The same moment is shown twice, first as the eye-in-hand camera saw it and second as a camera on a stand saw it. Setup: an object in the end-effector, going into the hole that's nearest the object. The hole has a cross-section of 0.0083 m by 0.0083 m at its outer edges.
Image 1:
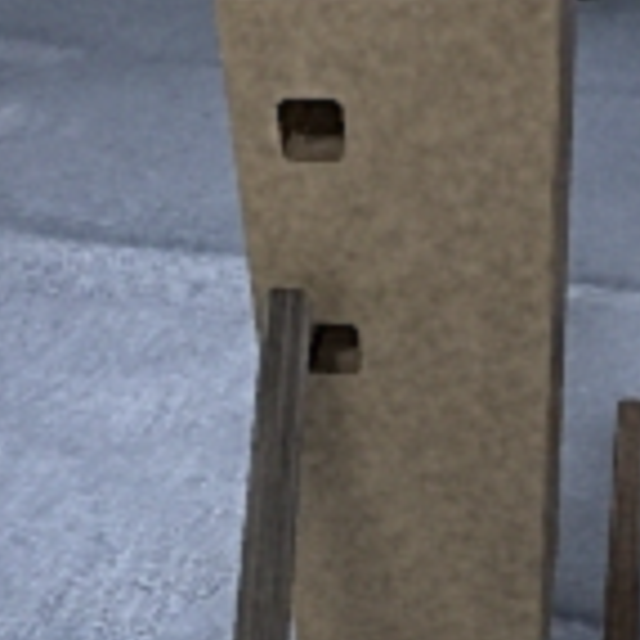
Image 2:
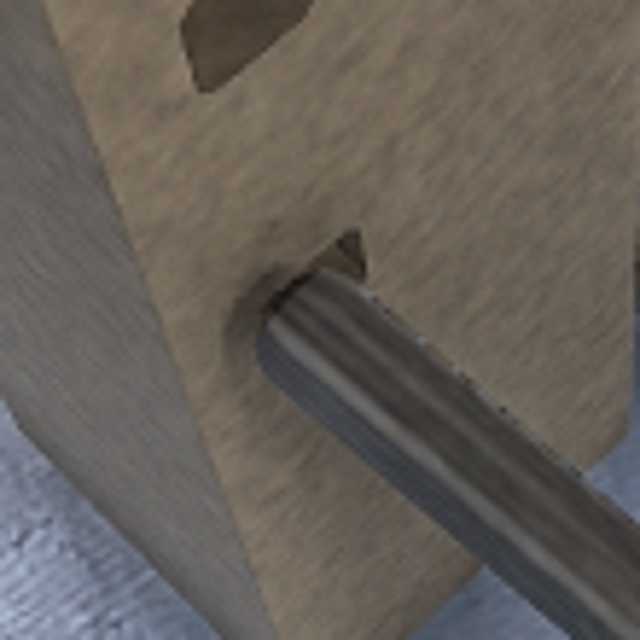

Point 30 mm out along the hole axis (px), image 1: (285,485)
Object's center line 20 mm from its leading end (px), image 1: (278,417)
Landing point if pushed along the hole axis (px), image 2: (242,266)
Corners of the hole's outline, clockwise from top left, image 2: (257,306), (358,220), (369,281), (273,364)
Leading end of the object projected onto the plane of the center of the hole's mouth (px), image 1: (293,286)
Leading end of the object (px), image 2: (277,300)
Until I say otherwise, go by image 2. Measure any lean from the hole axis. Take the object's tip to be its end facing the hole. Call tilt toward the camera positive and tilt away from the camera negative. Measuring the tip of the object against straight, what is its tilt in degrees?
+16.8°
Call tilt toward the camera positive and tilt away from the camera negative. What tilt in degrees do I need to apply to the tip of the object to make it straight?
-16.8°
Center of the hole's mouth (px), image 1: (330,348)
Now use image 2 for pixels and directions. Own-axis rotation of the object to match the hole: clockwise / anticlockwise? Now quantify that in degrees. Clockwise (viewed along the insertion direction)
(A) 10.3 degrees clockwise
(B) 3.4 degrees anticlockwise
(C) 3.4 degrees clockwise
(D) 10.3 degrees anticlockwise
D
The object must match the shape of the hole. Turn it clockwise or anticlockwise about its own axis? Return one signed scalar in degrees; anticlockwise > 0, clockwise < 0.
10.3
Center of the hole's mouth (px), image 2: (315,293)
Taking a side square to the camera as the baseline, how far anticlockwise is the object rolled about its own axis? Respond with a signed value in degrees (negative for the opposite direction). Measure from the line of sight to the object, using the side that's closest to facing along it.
-25.0
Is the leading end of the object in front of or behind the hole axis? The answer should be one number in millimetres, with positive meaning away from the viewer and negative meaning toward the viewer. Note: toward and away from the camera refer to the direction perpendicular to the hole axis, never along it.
-10.5
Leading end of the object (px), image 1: (288,298)
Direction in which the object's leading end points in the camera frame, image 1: [0.05, -0.83, 0.56]
